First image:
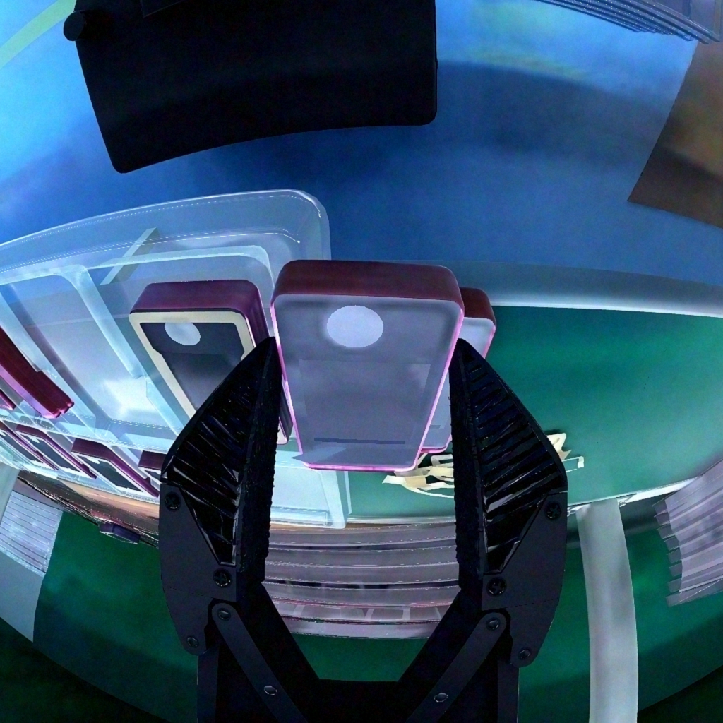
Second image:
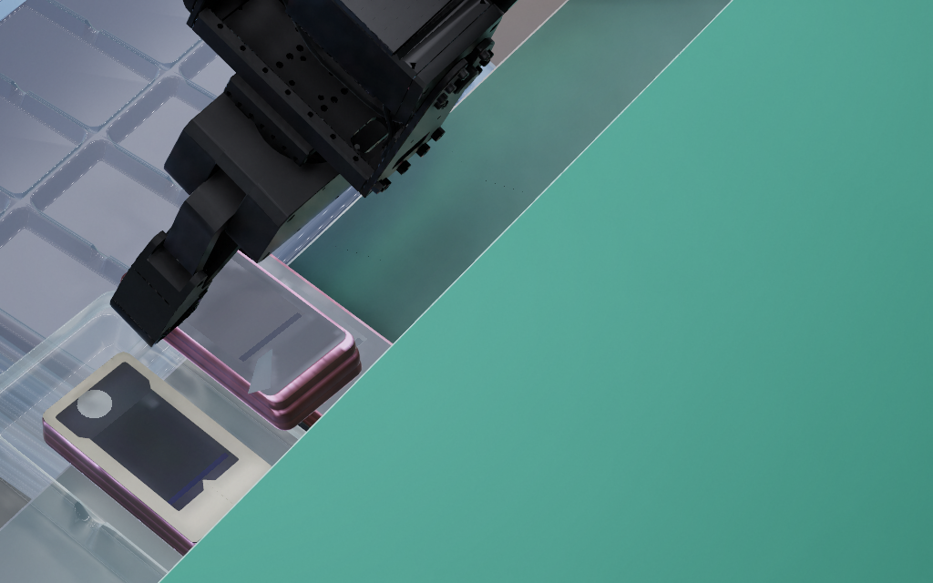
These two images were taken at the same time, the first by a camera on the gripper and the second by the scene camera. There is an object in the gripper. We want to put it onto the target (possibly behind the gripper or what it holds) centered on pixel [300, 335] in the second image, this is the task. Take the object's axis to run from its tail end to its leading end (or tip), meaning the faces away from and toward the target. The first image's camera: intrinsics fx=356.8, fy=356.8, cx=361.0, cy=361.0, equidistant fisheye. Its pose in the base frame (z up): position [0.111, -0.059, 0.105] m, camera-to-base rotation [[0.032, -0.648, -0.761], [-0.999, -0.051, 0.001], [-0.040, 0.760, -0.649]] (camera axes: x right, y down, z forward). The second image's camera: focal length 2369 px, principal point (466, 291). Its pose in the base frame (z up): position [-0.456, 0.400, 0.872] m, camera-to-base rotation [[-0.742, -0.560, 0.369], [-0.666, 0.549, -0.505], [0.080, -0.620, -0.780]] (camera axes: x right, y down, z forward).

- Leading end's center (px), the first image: (362, 379)
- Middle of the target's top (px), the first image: (409, 401)
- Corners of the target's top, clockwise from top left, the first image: (348, 309), (505, 320), (443, 453), (348, 450)
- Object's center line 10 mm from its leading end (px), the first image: (362, 400)
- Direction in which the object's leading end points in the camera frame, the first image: [0.02, -0.74, 0.68]
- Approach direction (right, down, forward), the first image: [0.04, -0.76, 0.65]
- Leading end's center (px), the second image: (240, 336)
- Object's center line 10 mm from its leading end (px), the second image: (240, 322)
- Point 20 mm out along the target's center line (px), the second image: (301, 308)
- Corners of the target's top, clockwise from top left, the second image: (179, 305), (262, 242), (422, 366), (340, 434)
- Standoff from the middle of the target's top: 2.5 mm
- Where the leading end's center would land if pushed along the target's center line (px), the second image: (240, 339)
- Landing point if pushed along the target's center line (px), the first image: (362, 374)

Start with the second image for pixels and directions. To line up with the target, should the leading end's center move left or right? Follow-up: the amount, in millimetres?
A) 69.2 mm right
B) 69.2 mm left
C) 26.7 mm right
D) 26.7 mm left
C

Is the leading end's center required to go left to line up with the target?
No

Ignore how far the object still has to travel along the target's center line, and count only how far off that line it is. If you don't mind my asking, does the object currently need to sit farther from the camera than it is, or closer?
farther

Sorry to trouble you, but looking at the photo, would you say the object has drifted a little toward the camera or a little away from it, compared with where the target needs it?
toward

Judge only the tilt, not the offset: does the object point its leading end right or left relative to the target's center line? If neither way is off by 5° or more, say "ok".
ok

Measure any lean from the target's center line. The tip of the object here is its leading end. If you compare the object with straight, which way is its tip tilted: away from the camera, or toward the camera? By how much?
Toward the camera, 2.2 degrees

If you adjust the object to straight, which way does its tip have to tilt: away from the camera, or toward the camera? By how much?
Away from the camera, 2.2 degrees

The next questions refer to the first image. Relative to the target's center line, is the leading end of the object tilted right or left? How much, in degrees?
1.1° left
